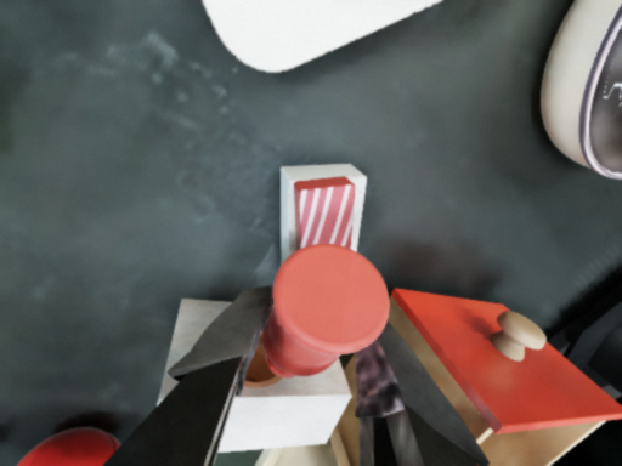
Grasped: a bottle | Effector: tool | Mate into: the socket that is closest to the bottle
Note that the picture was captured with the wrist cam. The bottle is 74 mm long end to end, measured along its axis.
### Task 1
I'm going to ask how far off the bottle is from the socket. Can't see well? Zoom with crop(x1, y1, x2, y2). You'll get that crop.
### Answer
crop(90, 136, 420, 466)
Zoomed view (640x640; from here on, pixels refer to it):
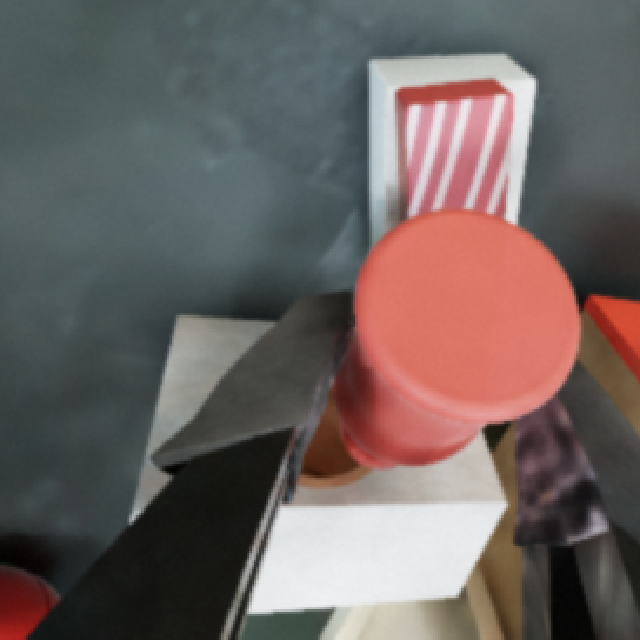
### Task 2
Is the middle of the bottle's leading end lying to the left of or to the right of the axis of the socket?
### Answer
Right
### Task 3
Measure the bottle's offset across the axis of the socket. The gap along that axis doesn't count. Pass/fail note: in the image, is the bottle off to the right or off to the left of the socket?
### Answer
Off to the right
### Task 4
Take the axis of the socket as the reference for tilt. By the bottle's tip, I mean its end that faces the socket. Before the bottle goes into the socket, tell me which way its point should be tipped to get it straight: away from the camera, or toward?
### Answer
Toward
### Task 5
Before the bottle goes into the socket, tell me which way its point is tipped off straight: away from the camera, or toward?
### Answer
Away
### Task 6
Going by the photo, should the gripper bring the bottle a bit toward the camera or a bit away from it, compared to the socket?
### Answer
A bit away from the camera, 6.3 mm.
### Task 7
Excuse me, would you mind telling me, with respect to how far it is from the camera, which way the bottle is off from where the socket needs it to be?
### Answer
Too near the camera
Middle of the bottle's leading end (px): (381, 423)
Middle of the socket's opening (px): (319, 424)
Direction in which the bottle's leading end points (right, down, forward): [-0.24, 0.55, 0.80]
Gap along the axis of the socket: 14.1 mm
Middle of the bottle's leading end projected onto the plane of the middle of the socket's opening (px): (367, 463)
